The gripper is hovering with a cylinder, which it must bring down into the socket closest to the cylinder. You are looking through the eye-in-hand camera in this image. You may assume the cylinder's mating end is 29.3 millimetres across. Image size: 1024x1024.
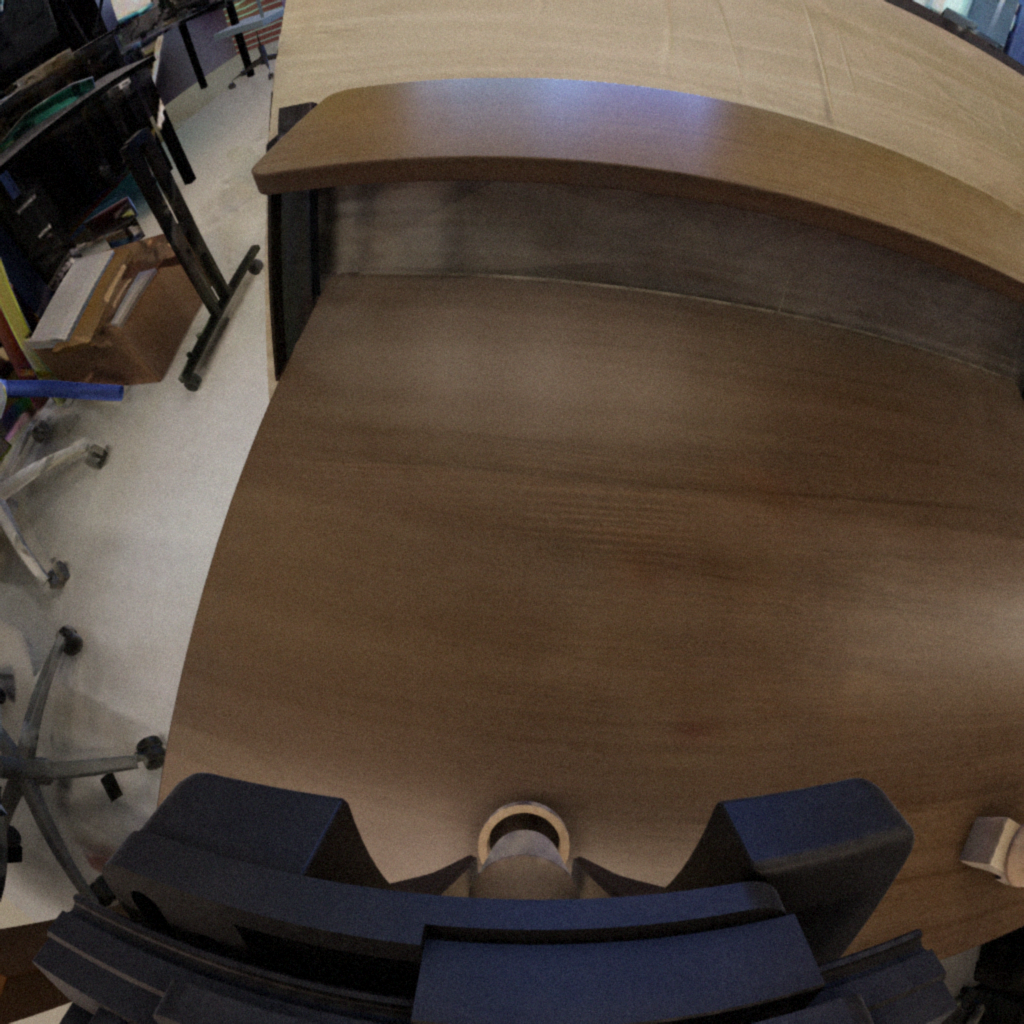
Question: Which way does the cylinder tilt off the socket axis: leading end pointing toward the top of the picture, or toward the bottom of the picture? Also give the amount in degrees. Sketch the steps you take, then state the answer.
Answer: Leading end at x=524, y=862
50 mm back along its center line: x=524, y=882
If it were straight, that would be at x=522, y=894
The difference has a component of 12.0 px toward the top of the picture
At about 2.7 px/mm, that's 12.0 / 2.7 = 4.4 mm
Its rear end leans asin(4.4 / 50) = 5° that way, so its leading end points toward the bottom of the picture
Final answer: 5° down
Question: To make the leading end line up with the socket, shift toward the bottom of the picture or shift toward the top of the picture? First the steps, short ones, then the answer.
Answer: Leading end at x=524, y=862, socket at x=523, y=847
Gap along the axis ≈ 13.4 mm
Pushed straight in, it lands at x=524, y=855
Its miss has a component of 8.4 px toward the bottom of the picture
Scale that way ≈ 2.07 px/mm
Offset = 8.4 / 2.07 = 4.1 mm
Final answer: up
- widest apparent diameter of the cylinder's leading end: 70 px
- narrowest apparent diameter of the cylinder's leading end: 64 px
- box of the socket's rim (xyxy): [487, 812, 560, 880]
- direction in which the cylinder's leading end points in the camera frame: [0.02, 0.50, 0.87]
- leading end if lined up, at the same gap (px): x=523, y=853
